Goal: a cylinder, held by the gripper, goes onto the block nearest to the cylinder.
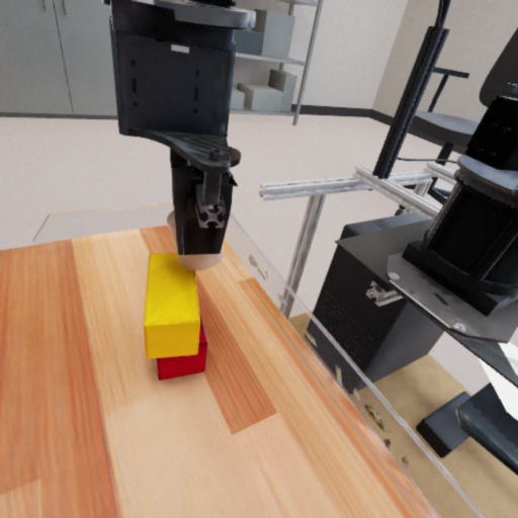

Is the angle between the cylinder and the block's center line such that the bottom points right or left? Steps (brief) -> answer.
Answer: Bottom at (201,255)
10 mm back along its center line: (198,243)
If it were straight, that would be at (202,242)
The difference has a component of 3.9 px left
At about 1.65 px/mm, that's 3.9 / 1.65 = 2.4 mm
Its upper end leans asin(2.4 / 10) = 14° that way, so its bottom points right
Answer: right
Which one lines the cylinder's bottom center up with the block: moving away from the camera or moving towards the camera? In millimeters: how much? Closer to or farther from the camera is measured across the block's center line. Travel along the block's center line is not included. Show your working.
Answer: Bottom at (201,255), block at (172,282)
Gap along the axis ≈ 4.3 mm
Pushed straight on, it lands at (201,261)
Its miss has a component of 22.2 px away from the camera
Scale that way ≈ 1.04 px/mm
Offset = 22.2 / 1.04 = 21.3 mm
Answer: 21.3 mm towards
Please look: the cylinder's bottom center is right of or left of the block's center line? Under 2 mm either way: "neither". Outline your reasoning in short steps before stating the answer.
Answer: Bottom at (201,255), block at (172,282)
Gap along the axis ≈ 4.3 mm
Pushed straight on, it lands at (201,261)
Its miss has a component of 28.6 px right
Scale that way ≈ 1.68 px/mm
Offset = 28.6 / 1.68 = 17.0 mm
Answer: right
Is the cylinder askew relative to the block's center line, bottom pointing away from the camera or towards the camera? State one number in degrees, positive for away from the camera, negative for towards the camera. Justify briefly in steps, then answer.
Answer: Bottom at (201,255)
10 mm back along its center line: (198,243)
If it were straight, that would be at (202,242)
The difference has a component of 0.2 px towards the camera
At about 0.92 px/mm, that's 0.2 / 0.92 = 0.2 mm
Its upper end leans asin(0.2 / 10) = 1° that way, so its bottom points away from the camera
Answer: 1
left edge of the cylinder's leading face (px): (179,259)
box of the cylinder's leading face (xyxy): [179, 242, 224, 270]
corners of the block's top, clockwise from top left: (148,252), (193,251), (201,320), (142,324)
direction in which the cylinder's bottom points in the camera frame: [0.07, 0.77, 0.64]
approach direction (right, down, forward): [-0.15, 0.80, 0.59]
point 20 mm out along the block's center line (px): (171,254)
